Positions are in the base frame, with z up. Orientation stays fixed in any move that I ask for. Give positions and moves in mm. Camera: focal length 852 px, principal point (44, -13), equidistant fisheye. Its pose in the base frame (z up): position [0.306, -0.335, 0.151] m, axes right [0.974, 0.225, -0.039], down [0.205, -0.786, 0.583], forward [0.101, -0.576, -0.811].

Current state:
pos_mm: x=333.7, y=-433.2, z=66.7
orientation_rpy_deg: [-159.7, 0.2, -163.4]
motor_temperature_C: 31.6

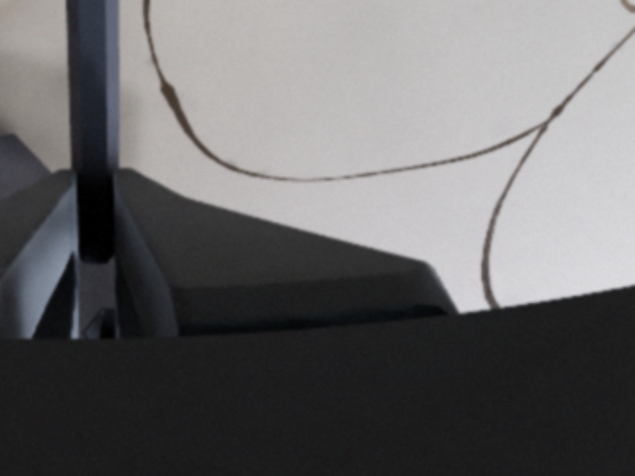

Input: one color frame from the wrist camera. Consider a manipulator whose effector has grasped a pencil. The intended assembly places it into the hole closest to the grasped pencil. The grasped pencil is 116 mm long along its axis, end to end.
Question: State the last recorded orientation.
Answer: [-159.7, 0.2, -163.4]
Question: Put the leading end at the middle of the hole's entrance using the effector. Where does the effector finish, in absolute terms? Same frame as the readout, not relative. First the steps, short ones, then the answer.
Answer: Now at x=333.7, y=-433.2, z=66.7
Move by x=8.6, y=-16.5, z=3.9
x: 333.7 + 8.6 = 342.3
y: -433.2 - 16.5 = -449.7
z: 66.7 + 3.9 = 70.6
Final answer: x=342.3, y=-449.7, z=70.6
